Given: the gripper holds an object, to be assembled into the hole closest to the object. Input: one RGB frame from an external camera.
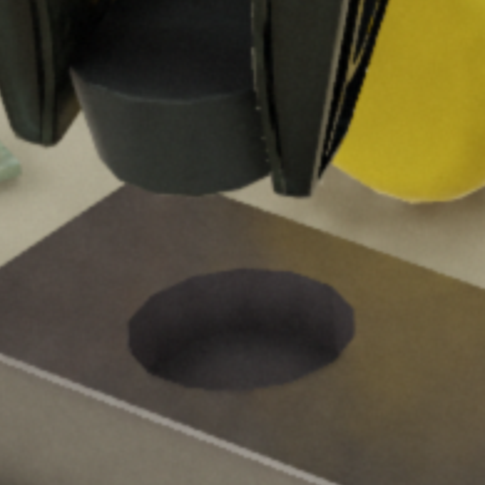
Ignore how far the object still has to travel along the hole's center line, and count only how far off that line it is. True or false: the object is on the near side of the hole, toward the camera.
True
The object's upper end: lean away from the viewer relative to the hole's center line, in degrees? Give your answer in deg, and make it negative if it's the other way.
-1
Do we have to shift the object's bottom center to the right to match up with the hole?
Yes
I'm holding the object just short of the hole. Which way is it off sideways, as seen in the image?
Left.
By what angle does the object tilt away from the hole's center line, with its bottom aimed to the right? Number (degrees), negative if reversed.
1
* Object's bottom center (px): x=199, y=149
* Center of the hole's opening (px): x=240, y=328
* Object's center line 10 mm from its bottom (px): x=190, y=55
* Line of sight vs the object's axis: 59°
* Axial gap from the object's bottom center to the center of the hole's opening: 22.2 mm
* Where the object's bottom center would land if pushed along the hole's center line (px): x=216, y=353
